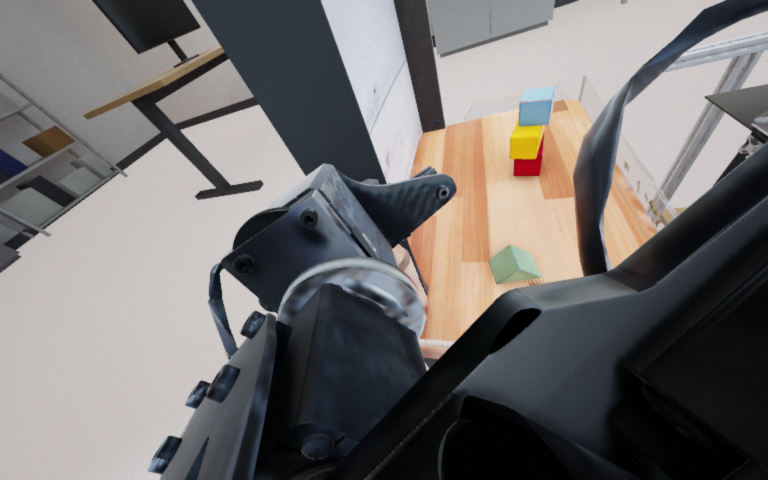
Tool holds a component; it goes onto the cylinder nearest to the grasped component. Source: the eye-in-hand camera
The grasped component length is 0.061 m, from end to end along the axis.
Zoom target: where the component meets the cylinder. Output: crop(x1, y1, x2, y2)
crop(340, 220, 440, 320)
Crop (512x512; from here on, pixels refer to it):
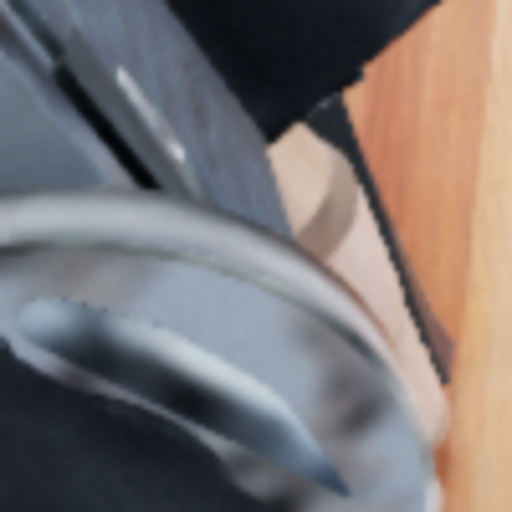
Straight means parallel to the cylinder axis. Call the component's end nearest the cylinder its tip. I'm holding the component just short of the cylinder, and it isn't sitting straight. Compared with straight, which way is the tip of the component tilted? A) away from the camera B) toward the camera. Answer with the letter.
B
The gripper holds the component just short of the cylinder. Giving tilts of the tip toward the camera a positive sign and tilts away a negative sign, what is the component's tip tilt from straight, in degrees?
+10°
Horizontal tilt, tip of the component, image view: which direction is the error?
Right
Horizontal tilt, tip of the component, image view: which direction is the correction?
Left
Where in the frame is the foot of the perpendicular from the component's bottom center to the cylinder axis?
(257, 195)
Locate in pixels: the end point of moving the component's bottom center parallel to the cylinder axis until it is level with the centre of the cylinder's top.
(264, 210)
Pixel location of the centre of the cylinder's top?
(264, 209)
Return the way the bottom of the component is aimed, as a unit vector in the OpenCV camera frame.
[0.49, 0.66, 0.57]
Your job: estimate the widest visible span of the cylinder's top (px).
194 px
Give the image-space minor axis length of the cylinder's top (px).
148 px
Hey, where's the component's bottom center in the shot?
(257, 196)
